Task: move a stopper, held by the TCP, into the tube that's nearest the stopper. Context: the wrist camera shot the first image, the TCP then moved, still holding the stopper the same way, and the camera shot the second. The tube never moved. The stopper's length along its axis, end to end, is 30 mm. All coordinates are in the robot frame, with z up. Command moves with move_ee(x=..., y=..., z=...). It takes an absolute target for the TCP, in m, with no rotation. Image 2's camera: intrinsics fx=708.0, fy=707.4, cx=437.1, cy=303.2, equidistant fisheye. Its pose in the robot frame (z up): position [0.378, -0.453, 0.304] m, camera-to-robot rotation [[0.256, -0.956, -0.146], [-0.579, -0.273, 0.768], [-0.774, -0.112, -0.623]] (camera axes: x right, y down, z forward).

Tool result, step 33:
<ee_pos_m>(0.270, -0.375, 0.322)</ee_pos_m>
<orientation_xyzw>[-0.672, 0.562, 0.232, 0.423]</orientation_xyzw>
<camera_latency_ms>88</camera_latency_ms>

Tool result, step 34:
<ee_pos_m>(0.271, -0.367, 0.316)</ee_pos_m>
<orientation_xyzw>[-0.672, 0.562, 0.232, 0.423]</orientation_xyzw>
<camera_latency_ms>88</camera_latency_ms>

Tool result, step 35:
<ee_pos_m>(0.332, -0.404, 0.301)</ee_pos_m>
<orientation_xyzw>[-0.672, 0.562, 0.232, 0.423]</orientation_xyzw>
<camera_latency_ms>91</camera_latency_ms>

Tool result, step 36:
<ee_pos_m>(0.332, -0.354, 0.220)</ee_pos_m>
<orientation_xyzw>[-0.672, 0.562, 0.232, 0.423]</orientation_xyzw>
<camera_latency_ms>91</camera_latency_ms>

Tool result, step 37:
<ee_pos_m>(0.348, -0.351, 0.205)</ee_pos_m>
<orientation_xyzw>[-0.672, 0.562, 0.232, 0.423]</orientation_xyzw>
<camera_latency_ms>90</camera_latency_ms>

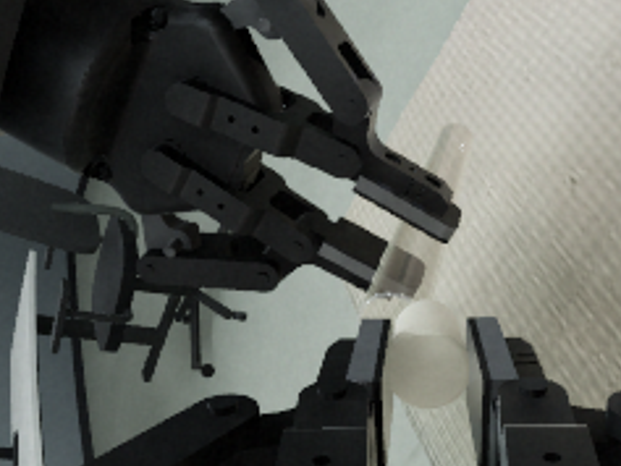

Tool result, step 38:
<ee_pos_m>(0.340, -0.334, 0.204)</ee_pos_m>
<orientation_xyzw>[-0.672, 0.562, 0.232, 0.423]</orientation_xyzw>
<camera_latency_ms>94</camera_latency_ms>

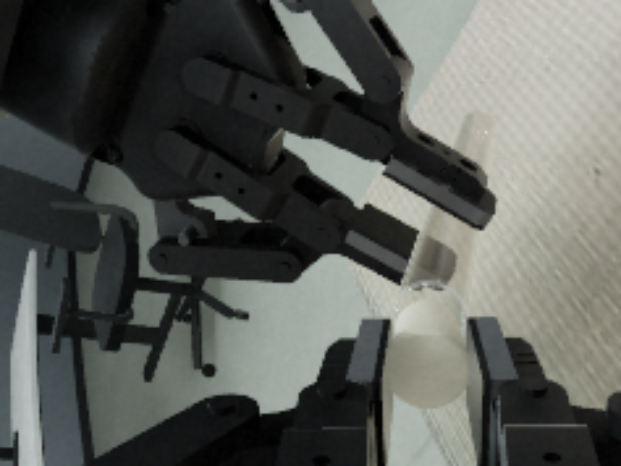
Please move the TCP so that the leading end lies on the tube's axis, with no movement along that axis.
move_ee(x=0.342, y=-0.334, z=0.204)
